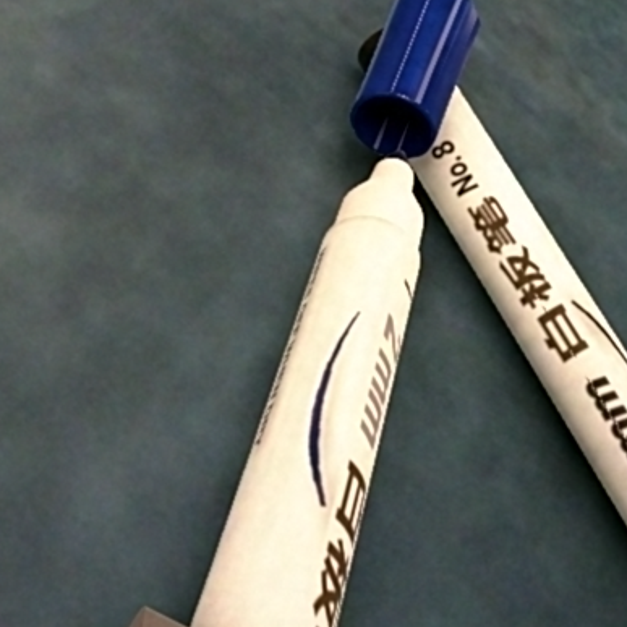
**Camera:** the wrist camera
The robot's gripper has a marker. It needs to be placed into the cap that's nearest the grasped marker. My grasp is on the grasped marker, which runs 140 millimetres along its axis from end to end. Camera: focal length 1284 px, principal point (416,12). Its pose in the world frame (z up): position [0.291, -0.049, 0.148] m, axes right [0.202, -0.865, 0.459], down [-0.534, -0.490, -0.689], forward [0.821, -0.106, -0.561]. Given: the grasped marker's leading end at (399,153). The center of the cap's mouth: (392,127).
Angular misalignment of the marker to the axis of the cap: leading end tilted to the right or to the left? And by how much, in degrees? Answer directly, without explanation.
Left, 3°

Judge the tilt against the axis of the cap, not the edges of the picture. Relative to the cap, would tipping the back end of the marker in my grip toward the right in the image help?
No
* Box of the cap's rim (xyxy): [354, 97, 430, 156]

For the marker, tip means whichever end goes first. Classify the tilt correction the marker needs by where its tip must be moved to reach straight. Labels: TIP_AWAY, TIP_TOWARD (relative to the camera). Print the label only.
TIP_TOWARD

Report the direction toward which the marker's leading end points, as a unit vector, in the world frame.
[1.00, 0.01, -0.10]
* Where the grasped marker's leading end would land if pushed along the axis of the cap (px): (403,143)

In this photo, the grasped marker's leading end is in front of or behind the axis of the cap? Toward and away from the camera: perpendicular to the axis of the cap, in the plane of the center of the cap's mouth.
Behind

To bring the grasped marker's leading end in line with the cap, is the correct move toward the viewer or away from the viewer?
Toward
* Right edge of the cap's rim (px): (429,141)

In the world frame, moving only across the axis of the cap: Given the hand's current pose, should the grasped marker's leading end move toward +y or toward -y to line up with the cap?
+y

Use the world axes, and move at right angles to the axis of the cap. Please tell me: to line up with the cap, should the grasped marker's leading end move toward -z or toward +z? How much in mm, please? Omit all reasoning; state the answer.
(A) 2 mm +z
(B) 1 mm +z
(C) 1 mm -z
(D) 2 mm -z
A

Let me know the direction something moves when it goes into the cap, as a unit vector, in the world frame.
[0.99, 0.00, 0.11]
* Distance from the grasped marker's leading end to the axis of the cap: 4 mm
